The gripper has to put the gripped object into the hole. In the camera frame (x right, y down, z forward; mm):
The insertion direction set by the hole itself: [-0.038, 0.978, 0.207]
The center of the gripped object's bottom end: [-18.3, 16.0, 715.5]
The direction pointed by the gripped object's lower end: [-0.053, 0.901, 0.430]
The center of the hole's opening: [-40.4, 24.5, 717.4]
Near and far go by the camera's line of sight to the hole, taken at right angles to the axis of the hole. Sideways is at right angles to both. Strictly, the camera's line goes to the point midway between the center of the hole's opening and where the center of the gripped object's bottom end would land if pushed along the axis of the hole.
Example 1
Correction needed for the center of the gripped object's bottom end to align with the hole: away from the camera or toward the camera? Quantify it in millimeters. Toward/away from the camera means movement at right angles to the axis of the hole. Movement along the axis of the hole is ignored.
Away, 0.8 mm
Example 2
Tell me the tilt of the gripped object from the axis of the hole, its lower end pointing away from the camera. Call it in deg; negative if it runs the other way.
+14
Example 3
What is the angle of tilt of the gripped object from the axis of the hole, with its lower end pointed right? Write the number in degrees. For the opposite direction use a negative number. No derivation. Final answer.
0
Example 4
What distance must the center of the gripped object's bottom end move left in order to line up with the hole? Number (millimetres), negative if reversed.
+21.7
